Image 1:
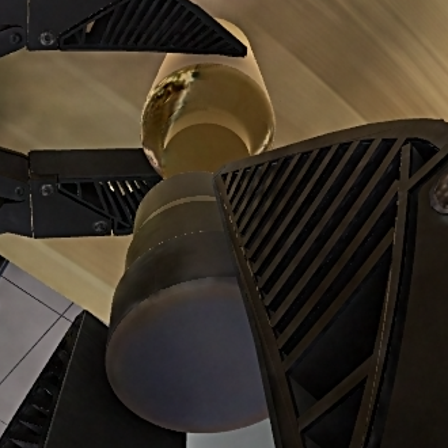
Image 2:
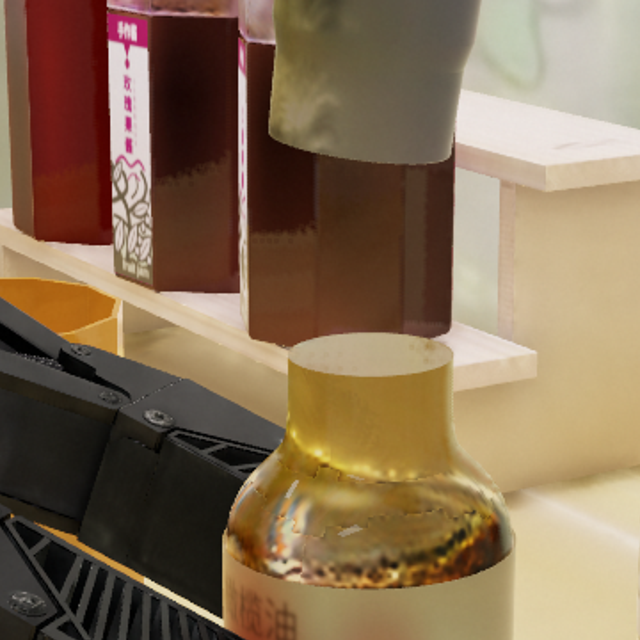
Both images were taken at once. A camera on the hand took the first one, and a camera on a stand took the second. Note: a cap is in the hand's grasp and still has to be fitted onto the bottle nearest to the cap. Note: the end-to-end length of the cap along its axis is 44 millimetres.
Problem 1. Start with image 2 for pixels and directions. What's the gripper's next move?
Swing the cap's tail end 7° left, pivoting on its leading end. Move the cap 2 mm right. Then push it straight on.
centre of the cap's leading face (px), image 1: (194, 225)
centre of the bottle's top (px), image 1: (206, 166)
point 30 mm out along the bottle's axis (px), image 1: (203, 219)
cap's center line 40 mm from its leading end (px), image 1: (213, 346)
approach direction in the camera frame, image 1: [0.11, -0.54, 0.83]
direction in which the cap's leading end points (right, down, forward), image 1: [-0.01, -0.51, 0.86]
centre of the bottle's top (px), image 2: (371, 353)
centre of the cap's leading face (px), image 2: (359, 144)
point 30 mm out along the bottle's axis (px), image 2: (372, 154)
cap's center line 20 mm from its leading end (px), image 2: (377, 6)
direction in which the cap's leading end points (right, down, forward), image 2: [-0.13, 0.95, 0.29]
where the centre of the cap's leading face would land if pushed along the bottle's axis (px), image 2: (358, 354)
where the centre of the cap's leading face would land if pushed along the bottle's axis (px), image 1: (199, 168)
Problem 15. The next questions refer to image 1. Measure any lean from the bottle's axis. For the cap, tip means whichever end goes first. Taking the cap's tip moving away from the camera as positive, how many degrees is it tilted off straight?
3°
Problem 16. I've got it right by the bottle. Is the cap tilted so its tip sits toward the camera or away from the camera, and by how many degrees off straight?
Tip away from the camera, 3°
